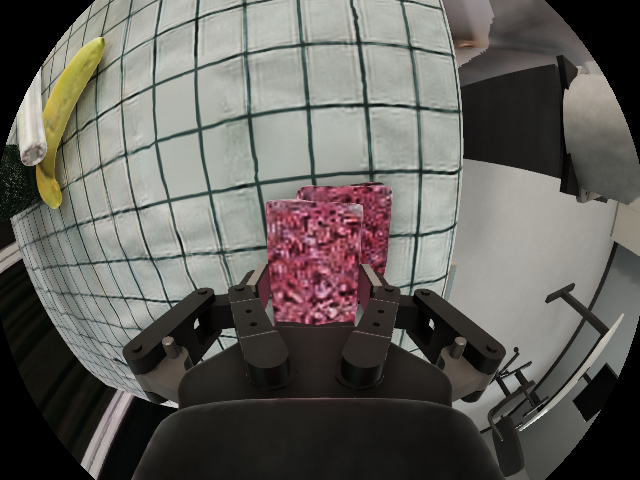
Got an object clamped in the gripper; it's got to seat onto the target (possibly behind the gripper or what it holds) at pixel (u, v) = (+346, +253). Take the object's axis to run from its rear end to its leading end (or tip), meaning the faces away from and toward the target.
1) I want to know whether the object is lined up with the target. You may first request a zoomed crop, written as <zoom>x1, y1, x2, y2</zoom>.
<zoom>210, 120, 460, 370</zoom>
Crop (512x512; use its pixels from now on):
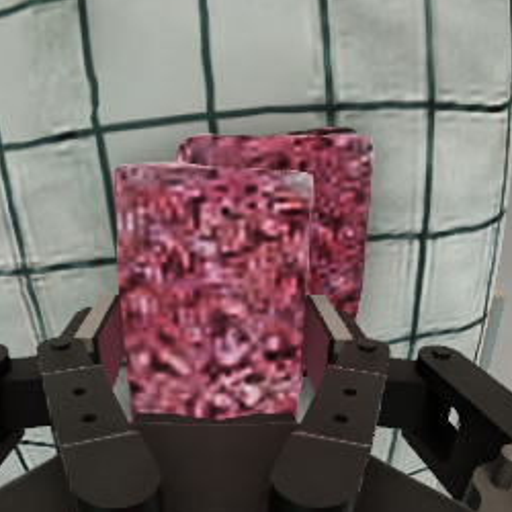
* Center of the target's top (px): (279, 273)
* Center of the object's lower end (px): (213, 313)
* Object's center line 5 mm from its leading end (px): (213, 319)
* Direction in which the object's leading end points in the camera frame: [-0.03, -0.25, 0.97]
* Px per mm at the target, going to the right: 2.9
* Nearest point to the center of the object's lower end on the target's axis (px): (282, 283)
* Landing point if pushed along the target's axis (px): (213, 302)
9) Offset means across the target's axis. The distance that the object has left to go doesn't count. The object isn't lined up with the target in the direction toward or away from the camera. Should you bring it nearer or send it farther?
Nearer
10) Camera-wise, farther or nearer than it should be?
Farther
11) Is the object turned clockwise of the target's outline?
Yes.
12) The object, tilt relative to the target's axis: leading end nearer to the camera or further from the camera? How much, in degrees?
8° further
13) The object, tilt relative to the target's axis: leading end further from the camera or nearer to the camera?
Further
